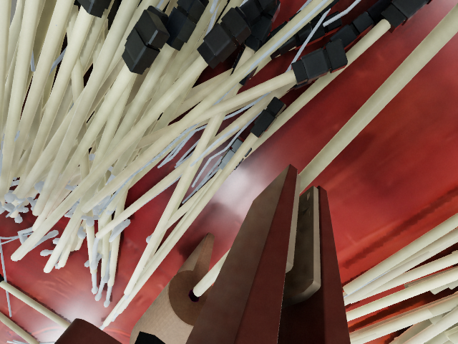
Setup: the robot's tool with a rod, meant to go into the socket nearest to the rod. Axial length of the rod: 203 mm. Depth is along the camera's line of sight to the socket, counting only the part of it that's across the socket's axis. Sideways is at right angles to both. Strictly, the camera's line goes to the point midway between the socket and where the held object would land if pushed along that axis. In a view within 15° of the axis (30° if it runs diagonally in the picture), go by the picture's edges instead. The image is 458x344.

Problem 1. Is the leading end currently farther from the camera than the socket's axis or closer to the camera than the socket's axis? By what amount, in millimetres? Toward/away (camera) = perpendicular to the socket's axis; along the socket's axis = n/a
2.8 mm closer
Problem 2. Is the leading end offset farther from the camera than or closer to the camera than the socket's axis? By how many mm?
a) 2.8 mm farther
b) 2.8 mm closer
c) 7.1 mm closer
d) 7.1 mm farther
b
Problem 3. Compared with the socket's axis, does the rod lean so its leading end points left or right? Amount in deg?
1 deg left
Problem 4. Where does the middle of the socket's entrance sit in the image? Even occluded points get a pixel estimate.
(194, 295)
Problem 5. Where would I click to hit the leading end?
(197, 291)
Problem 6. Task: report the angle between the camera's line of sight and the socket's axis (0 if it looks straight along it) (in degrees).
41
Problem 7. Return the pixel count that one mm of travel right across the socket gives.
2.0
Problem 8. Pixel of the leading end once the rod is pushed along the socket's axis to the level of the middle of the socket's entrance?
(190, 298)
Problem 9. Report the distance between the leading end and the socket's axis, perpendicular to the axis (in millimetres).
2.8
